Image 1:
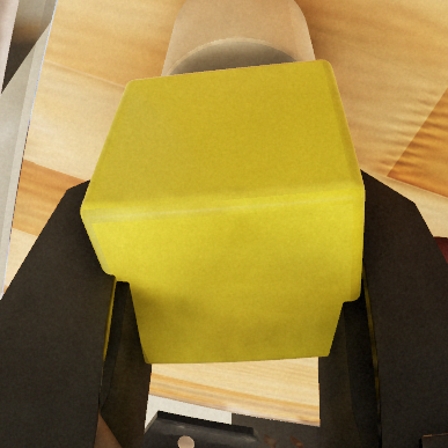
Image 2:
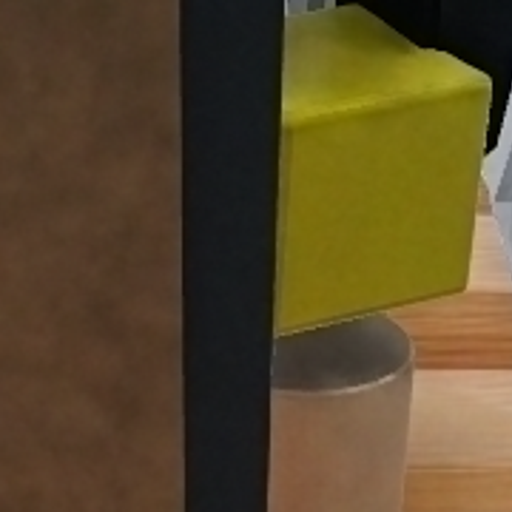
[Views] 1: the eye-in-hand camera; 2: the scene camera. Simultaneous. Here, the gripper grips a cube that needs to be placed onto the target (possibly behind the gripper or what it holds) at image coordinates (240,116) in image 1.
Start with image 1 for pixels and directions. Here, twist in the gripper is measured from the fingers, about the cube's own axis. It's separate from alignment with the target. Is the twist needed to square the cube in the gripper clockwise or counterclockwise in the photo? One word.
clockwise
